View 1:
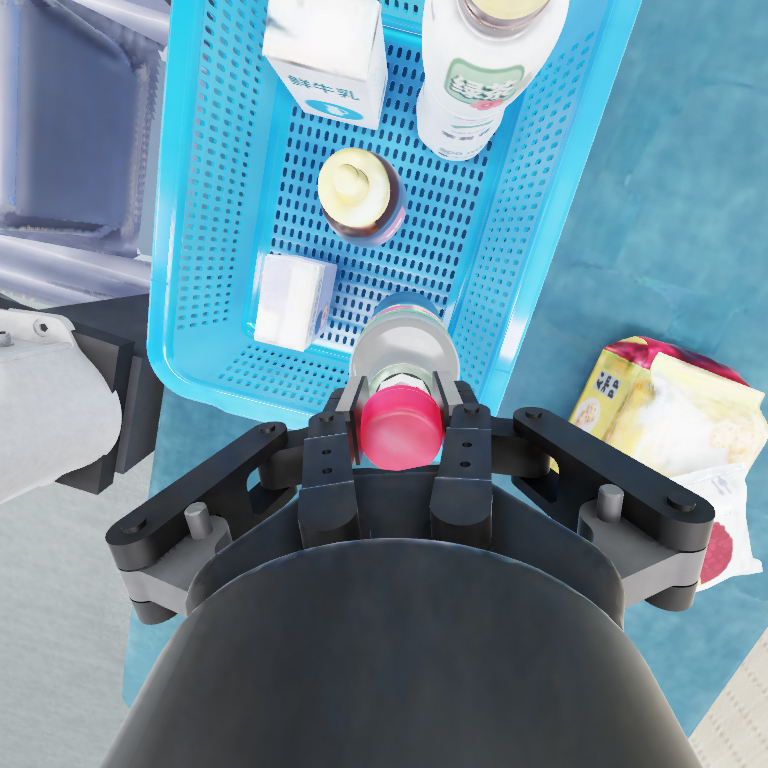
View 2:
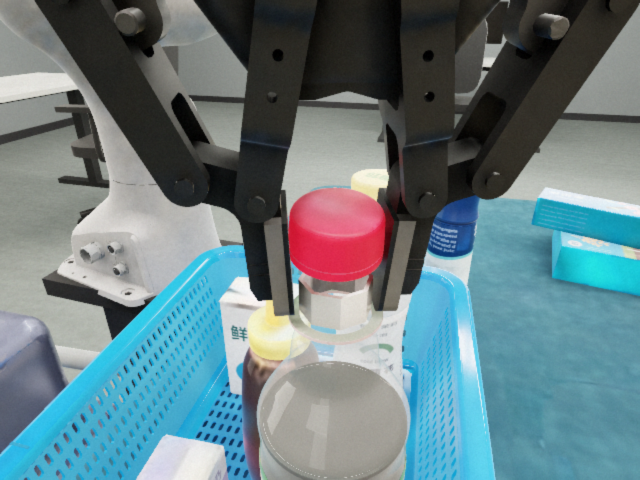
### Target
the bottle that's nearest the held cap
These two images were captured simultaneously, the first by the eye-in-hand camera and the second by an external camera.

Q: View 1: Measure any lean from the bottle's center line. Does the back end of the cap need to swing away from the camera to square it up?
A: No
